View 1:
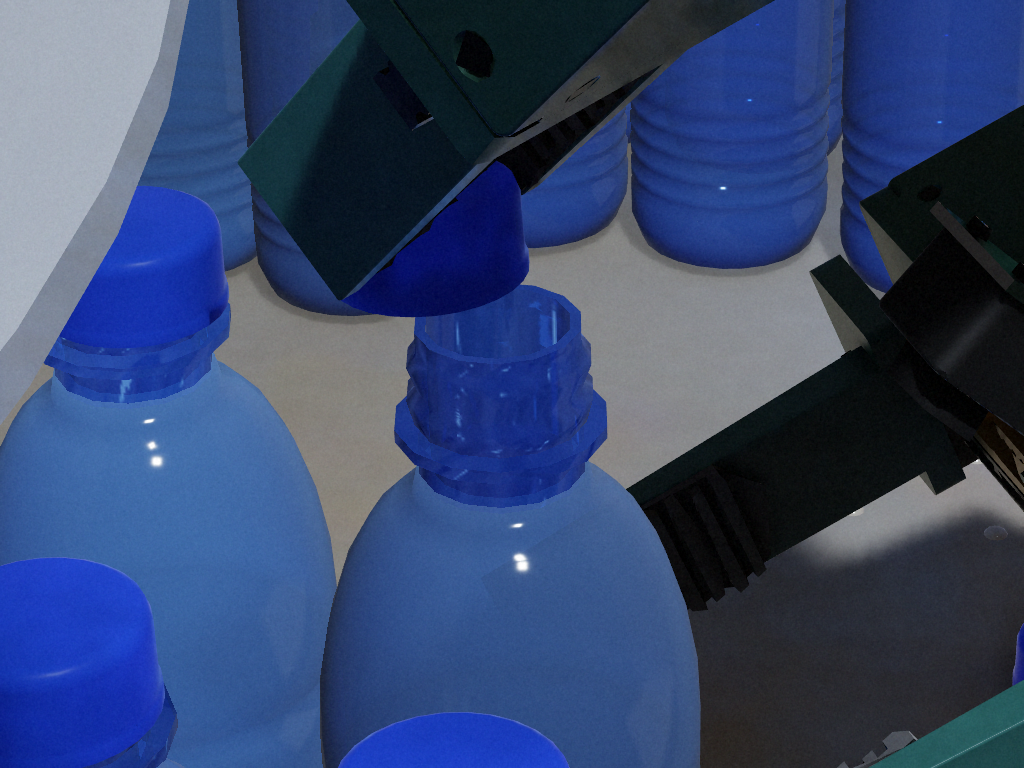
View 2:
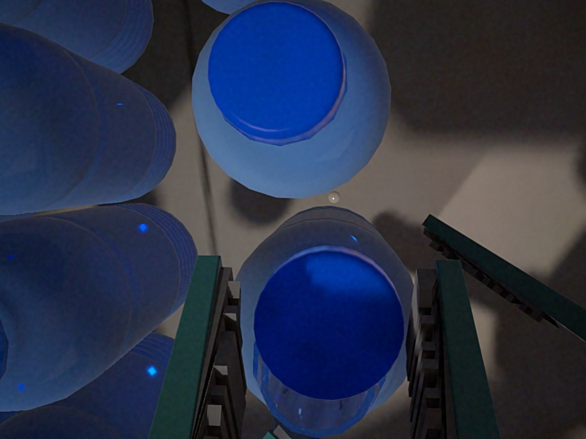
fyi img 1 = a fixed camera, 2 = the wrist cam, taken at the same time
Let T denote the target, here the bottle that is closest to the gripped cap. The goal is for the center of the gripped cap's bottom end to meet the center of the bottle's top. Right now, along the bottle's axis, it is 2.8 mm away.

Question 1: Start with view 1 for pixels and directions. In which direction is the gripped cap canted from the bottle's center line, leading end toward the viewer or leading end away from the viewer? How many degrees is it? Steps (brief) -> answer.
Leading end at [429, 272]
10 mm back along its center line: [423, 209]
If it were straight, that would be at [427, 210]
The difference has a component of 1.2 px away from the viewer
At about 3.09 px/mm, that's 1.2 / 3.09 = 0.4 mm
Its rear end leans asin(0.4 / 10) = 2° that way, so its leading end points toward the viewer
So: 2° toward
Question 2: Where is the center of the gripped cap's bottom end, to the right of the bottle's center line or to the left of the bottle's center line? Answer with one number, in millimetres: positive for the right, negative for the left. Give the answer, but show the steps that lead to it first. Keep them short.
Leading end at [429, 272], bottle at [497, 322]
Gap along the axis ≈ 2.8 mm
Pushed straight on, it lands at [430, 289]
Its miss has a component of 65.7 px to the left
Scale that way ≈ 6.92 px/mm
Offset = 65.7 / 6.92 = 9.5 mm
So: -9.5
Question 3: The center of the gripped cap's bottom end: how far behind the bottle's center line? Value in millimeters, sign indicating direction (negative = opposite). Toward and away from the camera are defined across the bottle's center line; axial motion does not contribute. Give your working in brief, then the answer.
View 1: leading end at [429, 272], bottle at [497, 322]
View 2: leading end at [329, 316], bottle at [318, 380]
Let g be the gap along the axis, d the offset away from view 1's camera, and s the offset to the right in view 1
s ≈ -9.5 mm
In view 1 it looks 7.6 mm out along the axis: 0.88 g + 0.48 d + 0.01 s = 7.6
In view 2 it looks -12.9 mm out along the axis: 0.28 g - 0.66 d + 0.7 s = -12.9
Solving: g = 2.9 mm, d = 10.7 mm
So: 10.7
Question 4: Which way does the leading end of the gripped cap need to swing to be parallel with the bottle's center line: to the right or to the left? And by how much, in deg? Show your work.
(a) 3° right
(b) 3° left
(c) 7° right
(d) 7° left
Leading end at [429, 272]
10 mm back along its center line: [423, 209]
If it were straight, that would be at [427, 210]
The difference has a component of 3.7 px to the left
At about 6.95 px/mm, that's 3.7 / 6.95 = 0.5 mm
Its rear end leans asin(0.5 / 10) = 3° that way, so its leading end points to the right
So: b
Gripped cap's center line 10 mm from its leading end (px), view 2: [328, 323]
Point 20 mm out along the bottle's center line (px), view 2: [315, 412]
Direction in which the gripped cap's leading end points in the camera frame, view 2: [0.06, 0.01, 1.00]
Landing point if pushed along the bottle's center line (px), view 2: [329, 314]
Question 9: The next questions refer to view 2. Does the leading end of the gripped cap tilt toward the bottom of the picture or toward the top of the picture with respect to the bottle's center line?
Down
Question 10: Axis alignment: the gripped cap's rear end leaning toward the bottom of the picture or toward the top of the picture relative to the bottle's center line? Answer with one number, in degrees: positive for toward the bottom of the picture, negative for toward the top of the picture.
-4
